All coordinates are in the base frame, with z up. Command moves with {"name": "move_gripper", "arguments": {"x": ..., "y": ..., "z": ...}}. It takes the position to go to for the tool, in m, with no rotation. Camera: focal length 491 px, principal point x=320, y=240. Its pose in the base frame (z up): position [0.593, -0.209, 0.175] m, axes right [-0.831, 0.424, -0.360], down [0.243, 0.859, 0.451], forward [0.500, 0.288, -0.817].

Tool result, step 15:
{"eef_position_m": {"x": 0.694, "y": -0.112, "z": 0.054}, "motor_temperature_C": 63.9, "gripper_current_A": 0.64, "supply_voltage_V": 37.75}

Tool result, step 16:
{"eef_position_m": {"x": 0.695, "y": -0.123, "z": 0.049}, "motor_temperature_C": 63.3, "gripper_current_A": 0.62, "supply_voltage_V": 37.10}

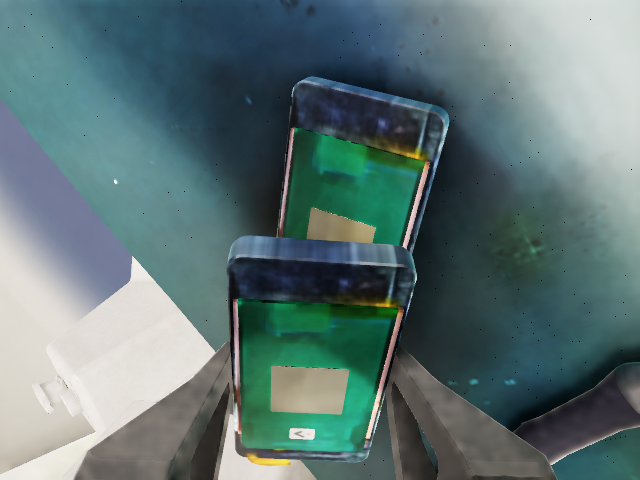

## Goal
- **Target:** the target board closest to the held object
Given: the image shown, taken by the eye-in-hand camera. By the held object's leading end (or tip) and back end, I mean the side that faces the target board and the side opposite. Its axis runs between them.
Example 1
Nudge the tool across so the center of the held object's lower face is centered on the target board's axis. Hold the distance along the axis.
{"name": "move_gripper", "arguments": {"x": 0.682, "y": -0.150, "z": 0.049}}

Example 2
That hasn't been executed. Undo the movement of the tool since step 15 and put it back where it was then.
{"name": "move_gripper", "arguments": {"x": 0.694, "y": -0.112, "z": 0.054}}
